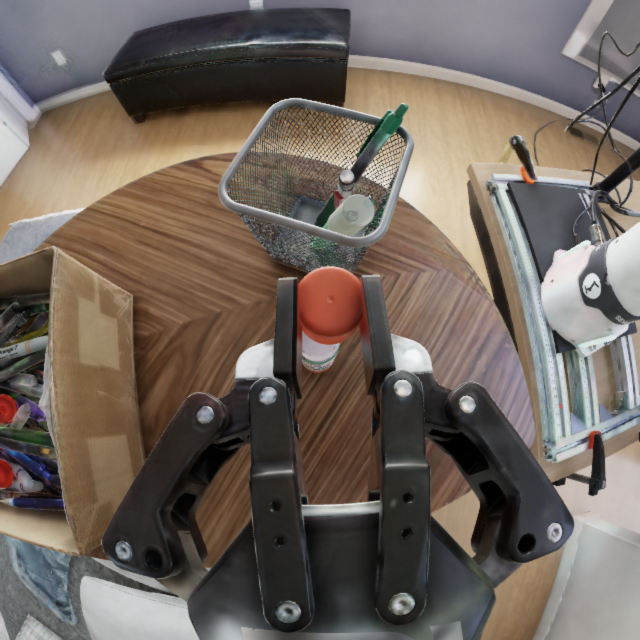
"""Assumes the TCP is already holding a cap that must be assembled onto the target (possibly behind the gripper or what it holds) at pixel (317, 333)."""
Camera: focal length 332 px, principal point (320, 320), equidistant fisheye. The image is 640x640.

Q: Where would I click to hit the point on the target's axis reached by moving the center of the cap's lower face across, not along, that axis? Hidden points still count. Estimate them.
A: (317, 320)

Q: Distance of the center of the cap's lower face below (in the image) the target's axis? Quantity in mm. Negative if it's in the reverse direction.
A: -3.1

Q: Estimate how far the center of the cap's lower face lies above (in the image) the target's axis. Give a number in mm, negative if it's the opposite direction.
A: 3.1

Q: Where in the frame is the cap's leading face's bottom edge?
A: (329, 344)

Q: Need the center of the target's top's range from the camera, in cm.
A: 16.5 cm

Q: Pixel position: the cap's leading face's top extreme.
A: (328, 283)

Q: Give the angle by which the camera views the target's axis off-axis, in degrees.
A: 10.5

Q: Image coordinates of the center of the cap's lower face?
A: (329, 313)

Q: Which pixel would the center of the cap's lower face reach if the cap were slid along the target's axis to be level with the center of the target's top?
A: (327, 327)

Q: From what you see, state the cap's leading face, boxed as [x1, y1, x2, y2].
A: [297, 283, 360, 344]

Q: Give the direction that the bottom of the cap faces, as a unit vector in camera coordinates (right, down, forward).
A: [0.00, 0.21, 0.98]

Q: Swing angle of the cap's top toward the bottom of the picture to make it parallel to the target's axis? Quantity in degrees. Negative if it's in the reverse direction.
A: -0.9
